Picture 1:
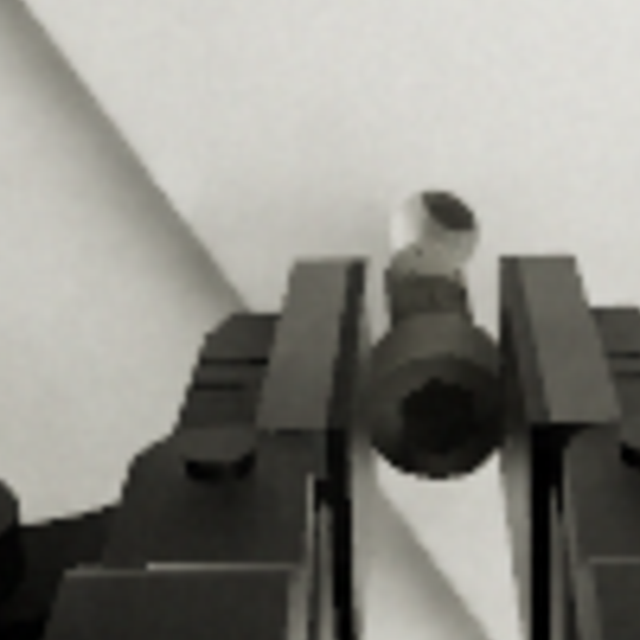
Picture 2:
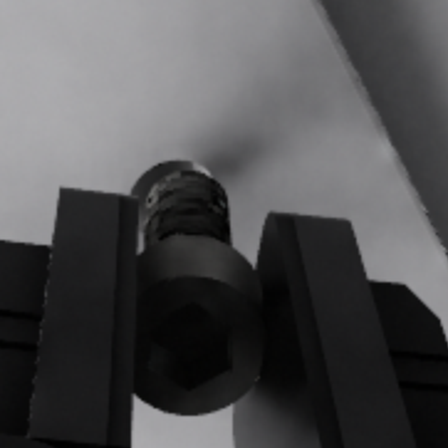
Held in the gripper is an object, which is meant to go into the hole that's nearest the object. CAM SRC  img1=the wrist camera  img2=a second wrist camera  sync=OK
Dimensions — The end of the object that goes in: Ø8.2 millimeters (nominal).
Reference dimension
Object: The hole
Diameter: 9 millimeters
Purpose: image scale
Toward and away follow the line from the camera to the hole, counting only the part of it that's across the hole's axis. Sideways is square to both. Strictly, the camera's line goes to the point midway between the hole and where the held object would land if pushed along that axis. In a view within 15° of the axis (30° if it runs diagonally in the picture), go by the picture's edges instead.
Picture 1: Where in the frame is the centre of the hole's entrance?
[434, 232]
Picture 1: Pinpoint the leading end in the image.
[426, 276]
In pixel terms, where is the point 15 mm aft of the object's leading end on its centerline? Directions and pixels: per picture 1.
[432, 346]
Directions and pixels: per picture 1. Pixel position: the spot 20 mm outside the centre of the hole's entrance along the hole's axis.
[387, 299]
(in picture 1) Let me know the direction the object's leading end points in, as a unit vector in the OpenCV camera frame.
[-0.05, -0.39, 0.92]
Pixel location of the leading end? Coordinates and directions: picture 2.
[187, 206]
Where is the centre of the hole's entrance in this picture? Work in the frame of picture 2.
[173, 200]
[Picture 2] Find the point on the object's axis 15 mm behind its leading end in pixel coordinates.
[188, 274]
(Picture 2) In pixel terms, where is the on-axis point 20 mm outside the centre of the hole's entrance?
[225, 313]
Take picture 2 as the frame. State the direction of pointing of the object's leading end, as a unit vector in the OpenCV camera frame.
[-0.05, -0.22, 0.97]
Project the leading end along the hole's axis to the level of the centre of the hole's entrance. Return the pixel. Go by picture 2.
[172, 176]
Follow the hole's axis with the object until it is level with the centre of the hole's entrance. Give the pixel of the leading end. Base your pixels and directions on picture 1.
[438, 257]
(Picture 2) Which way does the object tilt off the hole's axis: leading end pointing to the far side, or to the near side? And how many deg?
far side, 13°
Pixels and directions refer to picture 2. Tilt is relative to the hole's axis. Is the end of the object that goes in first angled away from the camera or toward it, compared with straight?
away
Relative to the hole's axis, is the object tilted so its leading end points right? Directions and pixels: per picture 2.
yes
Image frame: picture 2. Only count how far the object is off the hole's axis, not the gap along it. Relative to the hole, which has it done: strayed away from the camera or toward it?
toward
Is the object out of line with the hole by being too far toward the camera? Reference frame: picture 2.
Yes
